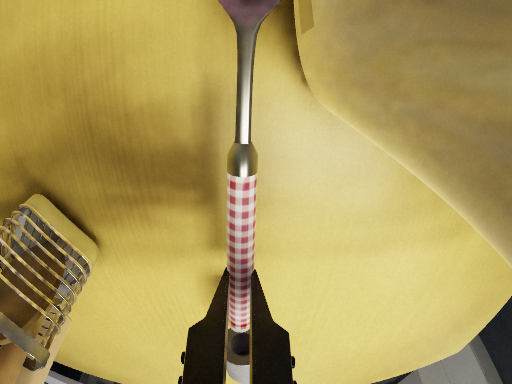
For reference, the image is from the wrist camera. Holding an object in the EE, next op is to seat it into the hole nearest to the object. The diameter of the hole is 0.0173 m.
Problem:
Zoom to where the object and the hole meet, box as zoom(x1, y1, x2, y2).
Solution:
zoom(180, 250, 300, 370)
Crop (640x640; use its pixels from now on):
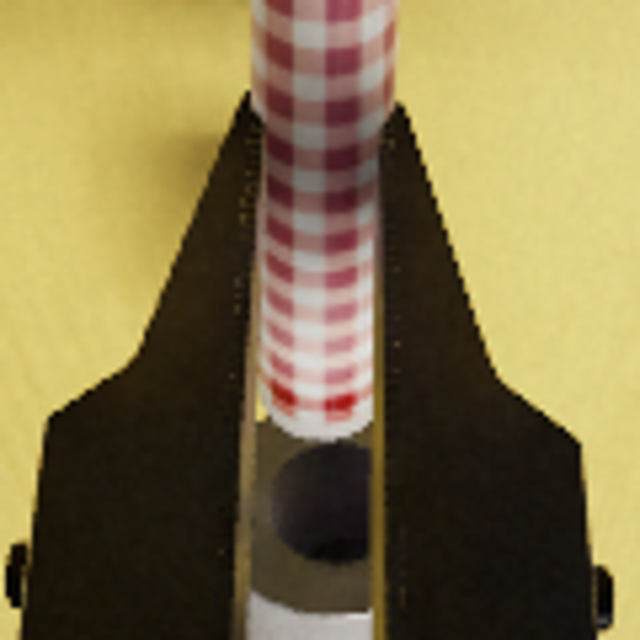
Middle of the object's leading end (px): (321, 393)
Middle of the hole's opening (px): (337, 502)
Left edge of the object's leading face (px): (259, 398)
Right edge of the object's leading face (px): (383, 387)
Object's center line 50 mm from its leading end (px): (324, 95)
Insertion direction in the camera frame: [0.03, 0.87, 0.49]
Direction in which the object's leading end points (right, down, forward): [-0.05, 0.87, 0.49]
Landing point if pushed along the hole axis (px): (335, 481)
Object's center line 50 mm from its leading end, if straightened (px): (280, 94)
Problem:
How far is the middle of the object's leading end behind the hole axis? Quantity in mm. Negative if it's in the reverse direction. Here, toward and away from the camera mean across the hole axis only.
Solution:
3.0
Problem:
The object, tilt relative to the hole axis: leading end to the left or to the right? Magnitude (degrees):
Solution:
Left, 4°
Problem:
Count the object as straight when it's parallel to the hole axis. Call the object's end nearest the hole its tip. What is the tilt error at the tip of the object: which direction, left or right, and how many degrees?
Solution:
Left, 4°
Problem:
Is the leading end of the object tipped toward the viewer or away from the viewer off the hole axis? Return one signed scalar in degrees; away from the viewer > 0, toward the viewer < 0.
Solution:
1
